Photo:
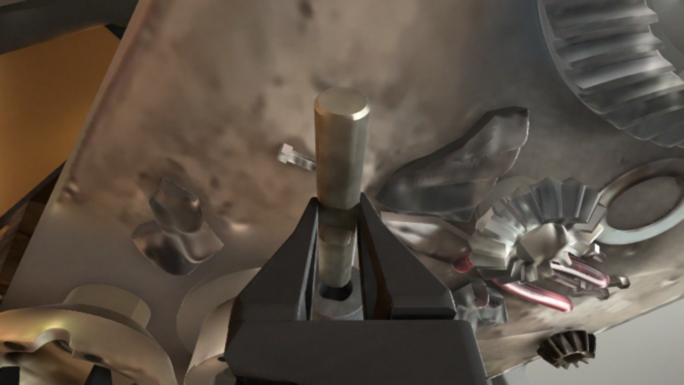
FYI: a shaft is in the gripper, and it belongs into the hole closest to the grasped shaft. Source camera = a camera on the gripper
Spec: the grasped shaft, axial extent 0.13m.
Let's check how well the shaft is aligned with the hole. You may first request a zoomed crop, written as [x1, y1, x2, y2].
[280, 170, 450, 340]
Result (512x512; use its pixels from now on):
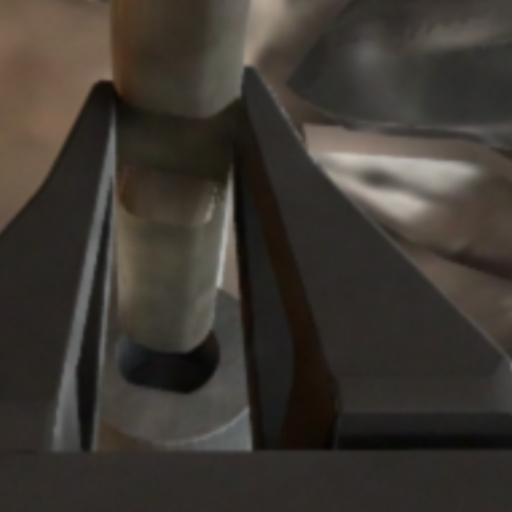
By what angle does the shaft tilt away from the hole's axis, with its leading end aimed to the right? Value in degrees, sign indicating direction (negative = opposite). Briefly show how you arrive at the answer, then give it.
Leading end at (166, 314)
50 mm back along its center line: (172, 181)
If it were straight, that would be at (168, 139)
The difference has a component of 4.5 px to the right
At about 5.58 px/mm, that's 4.5 / 5.58 = 0.8 mm
Its rear end leans asin(0.8 / 50) = 1° that way, so its leading end points to the left
So: -1
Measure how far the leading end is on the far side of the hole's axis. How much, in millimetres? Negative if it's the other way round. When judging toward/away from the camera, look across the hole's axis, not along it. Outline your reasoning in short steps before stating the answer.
Leading end at (166, 314), hole at (167, 351)
Gap along the axis ≈ 10.3 mm
Pushed straight in, it lands at (165, 344)
Its miss has a component of 6.9 px further from the camera
Scale that way ≈ 3.81 px/mm
Offset = 6.9 / 3.81 = 1.8 mm
So: 1.8
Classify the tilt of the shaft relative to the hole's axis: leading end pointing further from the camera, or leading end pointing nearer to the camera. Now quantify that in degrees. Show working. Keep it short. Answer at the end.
If it were straight, the shaft would be seen about 39° from end-on
It's seen about 27° from end-on
Its rear end leans 39 - 27 = 12° nearer to the camera, so its leading end points further from the camera
So: 12° further
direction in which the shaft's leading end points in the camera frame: [-0.04, 0.65, 0.76]
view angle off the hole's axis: 37°
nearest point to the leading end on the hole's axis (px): (168, 321)
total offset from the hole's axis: 1.8 mm
